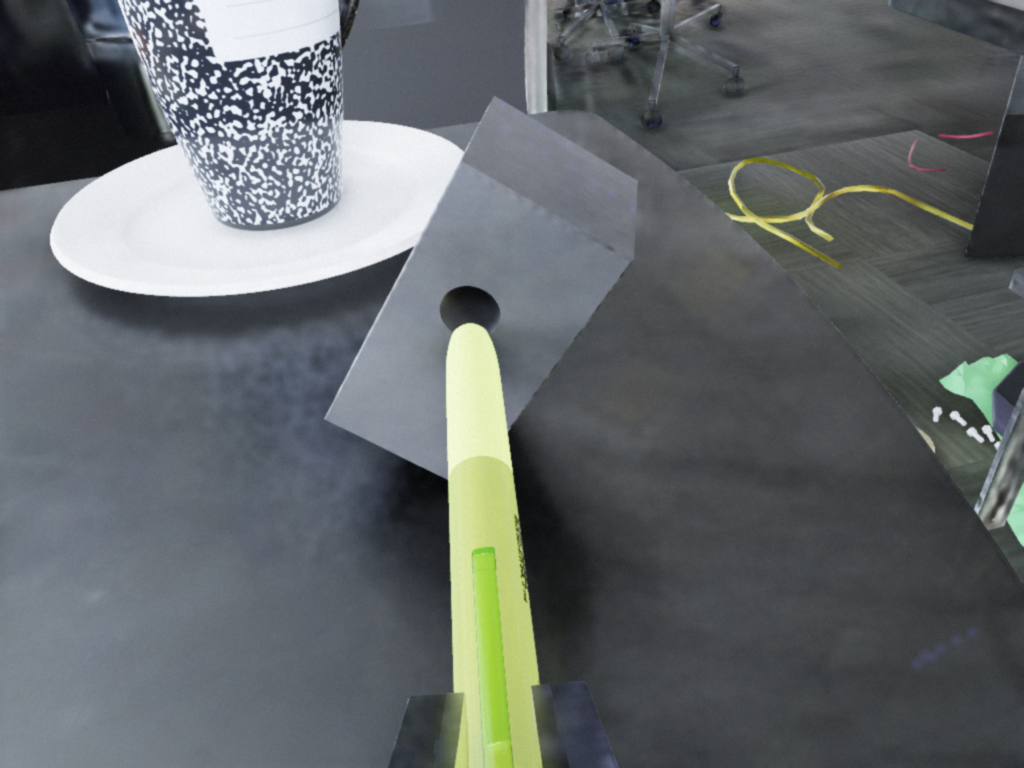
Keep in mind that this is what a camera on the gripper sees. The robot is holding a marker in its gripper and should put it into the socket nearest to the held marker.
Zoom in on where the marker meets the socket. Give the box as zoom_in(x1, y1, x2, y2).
zoom_in(350, 250, 580, 480)
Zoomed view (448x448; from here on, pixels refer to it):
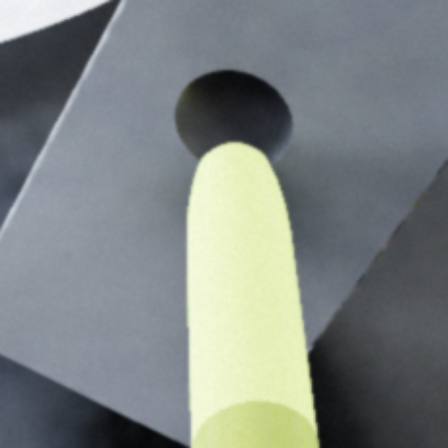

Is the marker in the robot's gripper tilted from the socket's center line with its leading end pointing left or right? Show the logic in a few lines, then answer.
Leading end at (233, 170)
30 mm back along its center line: (244, 318)
If it were straight, that would be at (184, 319)
The difference has a component of 57.0 px right
At about 9.27 px/mm, that's 57.0 / 9.27 = 6.1 mm
Its tail end leans asin(6.1 / 30) = 12° that way, so its leading end points left
Final answer: left

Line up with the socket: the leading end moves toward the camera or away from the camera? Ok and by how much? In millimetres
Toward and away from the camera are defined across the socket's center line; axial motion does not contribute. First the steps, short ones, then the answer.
Leading end at (233, 170), socket at (233, 122)
Gap along the axis ≈ 2.1 mm
Pushed straight in, it lands at (236, 161)
Its miss has a component of 35.2 px away from the camera
Scale that way ≈ 6.8 px/mm
Offset = 35.2 / 6.8 = 5.2 mm
Final answer: toward, 5.2 mm

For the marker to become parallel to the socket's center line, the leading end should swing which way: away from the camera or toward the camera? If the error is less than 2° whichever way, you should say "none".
toward
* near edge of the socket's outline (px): (250, 73)
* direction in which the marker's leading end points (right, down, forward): [-0.08, -0.58, 0.81]
